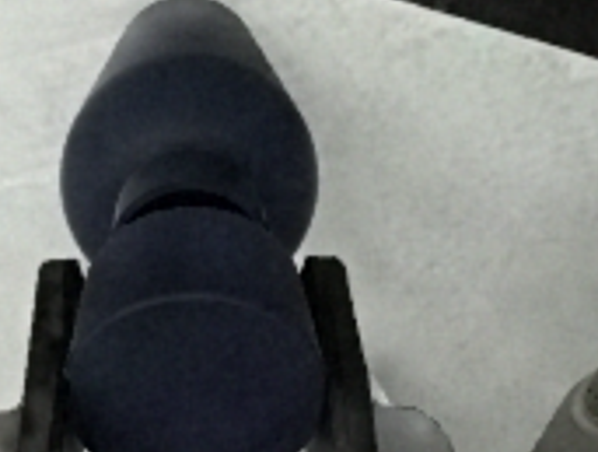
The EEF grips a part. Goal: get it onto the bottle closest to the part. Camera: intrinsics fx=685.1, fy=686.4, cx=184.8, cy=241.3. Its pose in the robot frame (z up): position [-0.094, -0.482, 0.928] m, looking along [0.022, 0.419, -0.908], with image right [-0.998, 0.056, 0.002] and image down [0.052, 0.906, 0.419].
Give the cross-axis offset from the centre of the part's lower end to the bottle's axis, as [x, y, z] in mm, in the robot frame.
[0.3, -0.1, 0.0]

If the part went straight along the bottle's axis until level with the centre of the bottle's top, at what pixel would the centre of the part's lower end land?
(191, 260)

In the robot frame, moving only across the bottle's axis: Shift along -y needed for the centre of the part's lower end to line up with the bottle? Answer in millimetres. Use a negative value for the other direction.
0

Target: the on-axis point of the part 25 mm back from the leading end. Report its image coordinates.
(194, 390)

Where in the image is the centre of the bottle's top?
(190, 260)

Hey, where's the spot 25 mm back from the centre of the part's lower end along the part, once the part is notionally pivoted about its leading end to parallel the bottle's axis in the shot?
(194, 379)

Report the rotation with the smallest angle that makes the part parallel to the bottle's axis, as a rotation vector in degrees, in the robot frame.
[5, 0, 0]

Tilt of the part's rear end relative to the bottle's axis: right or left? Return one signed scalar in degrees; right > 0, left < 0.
0

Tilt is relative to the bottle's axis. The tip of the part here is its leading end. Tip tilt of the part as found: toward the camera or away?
As found, the tip is tilted 5° toward the camera.

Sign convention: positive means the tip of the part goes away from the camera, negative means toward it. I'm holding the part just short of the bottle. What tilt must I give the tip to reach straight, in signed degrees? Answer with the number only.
5

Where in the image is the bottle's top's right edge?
(275, 258)

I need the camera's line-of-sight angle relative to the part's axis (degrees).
35°

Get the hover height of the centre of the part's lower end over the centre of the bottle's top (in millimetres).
18 mm

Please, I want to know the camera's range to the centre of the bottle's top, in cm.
14.9 cm

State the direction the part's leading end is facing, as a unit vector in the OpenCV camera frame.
[0.00, -0.50, 0.87]

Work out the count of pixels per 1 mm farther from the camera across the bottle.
4.1

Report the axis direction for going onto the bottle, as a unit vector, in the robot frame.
[0.00, 0.00, -1.00]

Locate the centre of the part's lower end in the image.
(192, 301)
